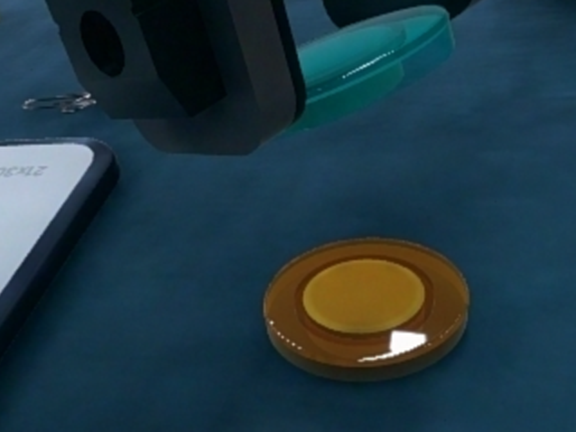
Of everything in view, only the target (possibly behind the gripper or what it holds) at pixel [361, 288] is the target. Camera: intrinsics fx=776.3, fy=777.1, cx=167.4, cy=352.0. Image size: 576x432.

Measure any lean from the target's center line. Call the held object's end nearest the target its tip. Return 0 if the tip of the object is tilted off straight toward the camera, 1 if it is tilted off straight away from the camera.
0

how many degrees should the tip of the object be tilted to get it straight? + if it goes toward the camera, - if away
-11°

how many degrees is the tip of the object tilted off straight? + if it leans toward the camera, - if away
+11°

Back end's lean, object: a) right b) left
b

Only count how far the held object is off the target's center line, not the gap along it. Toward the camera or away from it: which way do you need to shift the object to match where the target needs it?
Away

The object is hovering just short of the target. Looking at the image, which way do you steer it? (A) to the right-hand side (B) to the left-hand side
A

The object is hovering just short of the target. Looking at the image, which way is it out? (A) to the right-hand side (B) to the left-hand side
B
